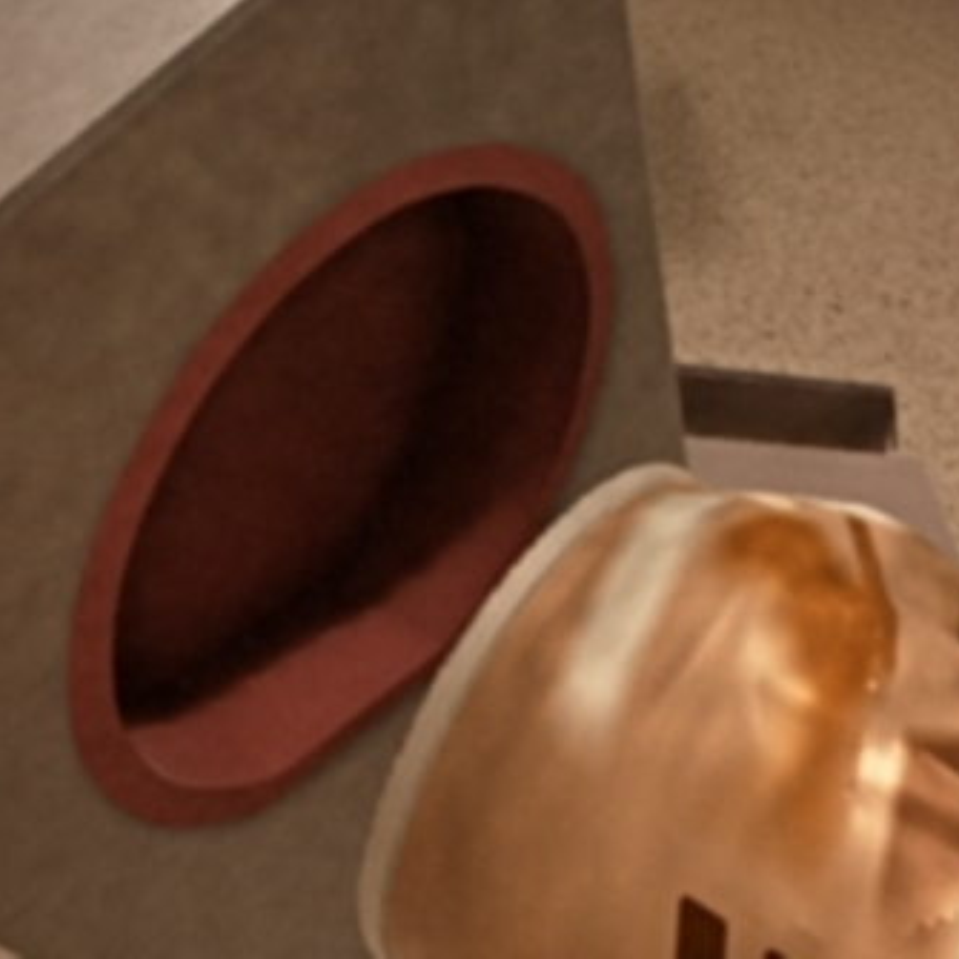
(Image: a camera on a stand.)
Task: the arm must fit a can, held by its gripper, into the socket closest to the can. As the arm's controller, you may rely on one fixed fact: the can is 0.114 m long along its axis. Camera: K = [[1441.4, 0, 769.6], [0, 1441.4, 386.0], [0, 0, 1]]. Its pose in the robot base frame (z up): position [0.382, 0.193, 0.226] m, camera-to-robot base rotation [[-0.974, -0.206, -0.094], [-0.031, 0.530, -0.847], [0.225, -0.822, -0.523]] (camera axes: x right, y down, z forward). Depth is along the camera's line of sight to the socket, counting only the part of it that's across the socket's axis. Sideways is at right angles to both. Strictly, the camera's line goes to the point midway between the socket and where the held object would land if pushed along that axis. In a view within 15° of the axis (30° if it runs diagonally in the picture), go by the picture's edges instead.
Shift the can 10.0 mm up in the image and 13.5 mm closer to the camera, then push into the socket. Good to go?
Yes. It's already straight, so go ahead.
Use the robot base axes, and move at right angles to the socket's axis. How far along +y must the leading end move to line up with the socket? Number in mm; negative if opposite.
1.6
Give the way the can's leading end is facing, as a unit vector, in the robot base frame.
[0.89, -0.46, -0.02]
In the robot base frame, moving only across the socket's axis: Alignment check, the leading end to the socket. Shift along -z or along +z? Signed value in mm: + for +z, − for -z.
16.7
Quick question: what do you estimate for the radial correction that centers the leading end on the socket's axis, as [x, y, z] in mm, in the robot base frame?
[0.8, 1.6, 16.7]
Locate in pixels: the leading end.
(547, 707)
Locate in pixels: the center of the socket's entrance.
(391, 490)
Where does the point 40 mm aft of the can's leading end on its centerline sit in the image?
(898, 916)
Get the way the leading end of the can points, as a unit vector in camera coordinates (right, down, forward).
[-0.86, -0.41, 0.32]
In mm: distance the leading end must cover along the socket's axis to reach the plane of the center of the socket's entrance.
20.8 mm
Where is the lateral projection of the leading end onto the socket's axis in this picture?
(561, 591)
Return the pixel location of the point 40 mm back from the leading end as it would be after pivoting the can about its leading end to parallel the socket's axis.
(894, 925)
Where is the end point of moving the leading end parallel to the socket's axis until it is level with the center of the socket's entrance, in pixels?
(388, 608)
